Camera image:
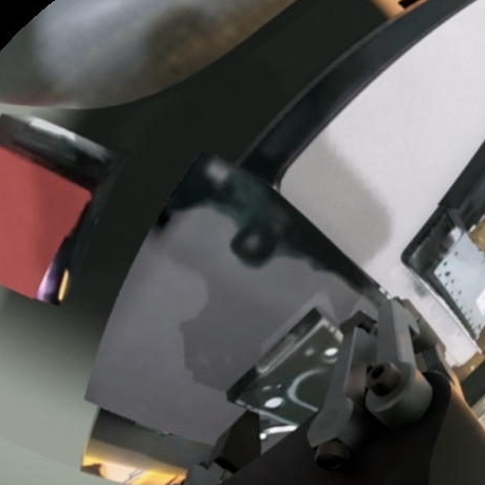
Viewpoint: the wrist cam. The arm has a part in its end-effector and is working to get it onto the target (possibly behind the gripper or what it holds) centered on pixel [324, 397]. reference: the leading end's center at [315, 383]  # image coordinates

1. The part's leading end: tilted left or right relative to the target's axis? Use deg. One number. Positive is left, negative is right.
+2
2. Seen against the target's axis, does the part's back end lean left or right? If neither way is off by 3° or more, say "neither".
neither
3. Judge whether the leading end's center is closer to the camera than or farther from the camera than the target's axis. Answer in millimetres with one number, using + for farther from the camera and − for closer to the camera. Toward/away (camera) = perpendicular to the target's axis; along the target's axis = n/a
-31
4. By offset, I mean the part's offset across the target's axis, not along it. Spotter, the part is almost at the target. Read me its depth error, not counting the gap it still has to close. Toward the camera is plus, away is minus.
+31 mm
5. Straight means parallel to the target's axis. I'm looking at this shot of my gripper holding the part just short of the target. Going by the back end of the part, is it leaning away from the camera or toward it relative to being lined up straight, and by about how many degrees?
Toward the camera, 5°
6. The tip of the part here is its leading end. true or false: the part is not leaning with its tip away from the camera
false
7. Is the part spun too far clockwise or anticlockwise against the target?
clockwise
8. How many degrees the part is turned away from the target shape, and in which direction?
2° clockwise
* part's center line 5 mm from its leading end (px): [318, 388]
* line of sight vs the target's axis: 58°
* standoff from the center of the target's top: 7 mm
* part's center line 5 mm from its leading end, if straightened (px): [318, 389]
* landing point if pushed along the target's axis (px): [311, 376]
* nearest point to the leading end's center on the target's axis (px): [327, 404]
